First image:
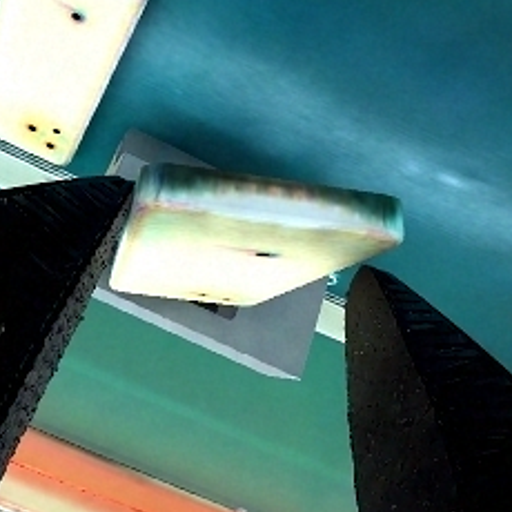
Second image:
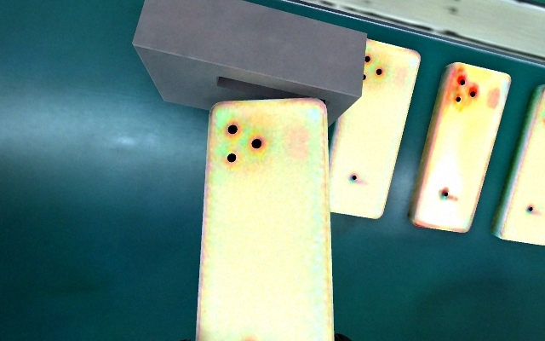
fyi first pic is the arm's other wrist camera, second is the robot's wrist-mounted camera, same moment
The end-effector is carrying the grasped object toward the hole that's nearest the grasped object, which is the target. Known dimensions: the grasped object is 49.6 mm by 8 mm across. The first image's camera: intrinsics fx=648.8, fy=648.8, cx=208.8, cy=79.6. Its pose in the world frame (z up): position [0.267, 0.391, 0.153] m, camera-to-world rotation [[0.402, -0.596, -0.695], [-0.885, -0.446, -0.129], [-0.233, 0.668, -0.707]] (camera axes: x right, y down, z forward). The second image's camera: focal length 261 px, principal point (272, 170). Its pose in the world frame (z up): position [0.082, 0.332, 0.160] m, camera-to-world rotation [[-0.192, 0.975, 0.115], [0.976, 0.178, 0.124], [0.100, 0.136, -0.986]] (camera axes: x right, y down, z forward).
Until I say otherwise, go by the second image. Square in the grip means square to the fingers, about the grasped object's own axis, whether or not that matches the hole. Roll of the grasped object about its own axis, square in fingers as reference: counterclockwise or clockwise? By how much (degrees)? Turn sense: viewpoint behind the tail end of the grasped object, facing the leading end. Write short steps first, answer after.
Across its leading end, its midline runs from (216, 104) to (320, 99)
Square in the fingers, that would run from (213, 99) to (319, 104)
So it's rolled about 12° counterclockwise
So: 12 deg counterclockwise

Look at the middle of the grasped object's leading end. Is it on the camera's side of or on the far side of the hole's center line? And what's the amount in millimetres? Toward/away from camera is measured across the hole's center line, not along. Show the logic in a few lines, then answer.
The second image: leading end at (267, 102), hole at (273, 93)
The first image: leading end at (182, 287), hole at (174, 280)
Let g be the gap along the axis, d the offset away from the second image's camera, and s the offset to the right in the second image
s ≈ -2.1 mm
In the second image it looks 3.9 mm out along the axis: 0.88 g + 0.47 d = 3.9
In the first image it looks 2.9 mm across the axis (down is positive): -0.82 d - 0.57 s = 2.9
Solving: g = 5.5 mm, d = -2.1 mm
So: 2.1 mm to the camera's side

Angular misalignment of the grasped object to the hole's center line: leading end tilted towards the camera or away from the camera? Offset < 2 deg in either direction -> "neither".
neither

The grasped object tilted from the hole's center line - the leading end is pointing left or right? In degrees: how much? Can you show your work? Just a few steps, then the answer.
Leading end at (267, 102)
50 mm back along its center line: (265, 220)
If it were straight, that would be at (247, 219)
The difference has a component of 18.0 px right
At about 2.55 px/mm, that's 18.0 / 2.55 = 7.1 mm
Its tail end leans asin(7.1 / 50) = 8° that way, so its leading end points left
So: 8 deg left

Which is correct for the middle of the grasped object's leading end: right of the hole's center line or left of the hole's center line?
Left

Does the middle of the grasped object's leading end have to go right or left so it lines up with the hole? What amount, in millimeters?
2.1 mm right

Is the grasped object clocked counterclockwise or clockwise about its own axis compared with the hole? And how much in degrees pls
16 deg counterclockwise

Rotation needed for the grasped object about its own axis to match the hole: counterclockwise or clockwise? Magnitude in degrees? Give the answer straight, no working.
16 deg clockwise
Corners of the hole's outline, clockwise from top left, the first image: (114, 238), (241, 297), (233, 321), (104, 262)
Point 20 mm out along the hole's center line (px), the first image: (190, 275)
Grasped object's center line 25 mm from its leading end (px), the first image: (193, 277)
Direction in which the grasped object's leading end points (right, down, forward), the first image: [-0.18, 0.41, 0.90]
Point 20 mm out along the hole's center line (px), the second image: (266, 136)
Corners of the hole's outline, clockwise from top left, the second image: (215, 75), (331, 101), (324, 109), (216, 85)
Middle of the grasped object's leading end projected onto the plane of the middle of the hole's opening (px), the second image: (269, 90)
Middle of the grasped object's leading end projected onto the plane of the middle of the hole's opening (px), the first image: (178, 288)
